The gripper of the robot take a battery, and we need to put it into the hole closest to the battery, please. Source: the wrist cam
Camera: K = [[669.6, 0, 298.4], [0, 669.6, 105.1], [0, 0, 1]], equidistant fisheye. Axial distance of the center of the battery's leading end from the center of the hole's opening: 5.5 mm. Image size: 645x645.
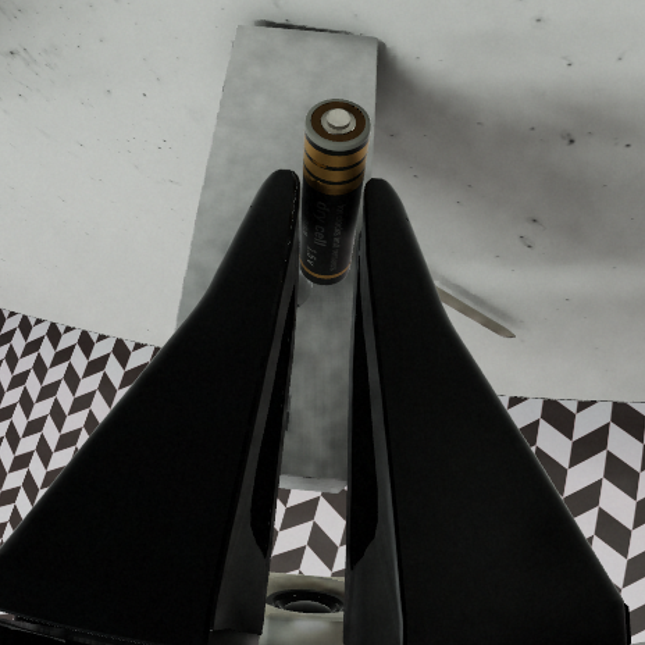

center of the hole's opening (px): (282, 283)
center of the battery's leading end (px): (324, 266)
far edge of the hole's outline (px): (284, 257)
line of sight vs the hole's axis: 21.4°
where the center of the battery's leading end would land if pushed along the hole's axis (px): (323, 276)

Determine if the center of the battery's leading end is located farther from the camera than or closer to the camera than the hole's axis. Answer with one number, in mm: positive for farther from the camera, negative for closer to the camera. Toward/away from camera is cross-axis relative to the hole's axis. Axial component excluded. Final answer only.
2.2

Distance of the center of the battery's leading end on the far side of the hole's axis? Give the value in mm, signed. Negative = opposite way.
2.2

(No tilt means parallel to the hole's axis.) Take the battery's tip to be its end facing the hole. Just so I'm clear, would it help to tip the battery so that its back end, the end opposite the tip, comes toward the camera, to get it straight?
Yes

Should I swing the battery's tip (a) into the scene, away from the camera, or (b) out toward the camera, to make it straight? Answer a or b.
a
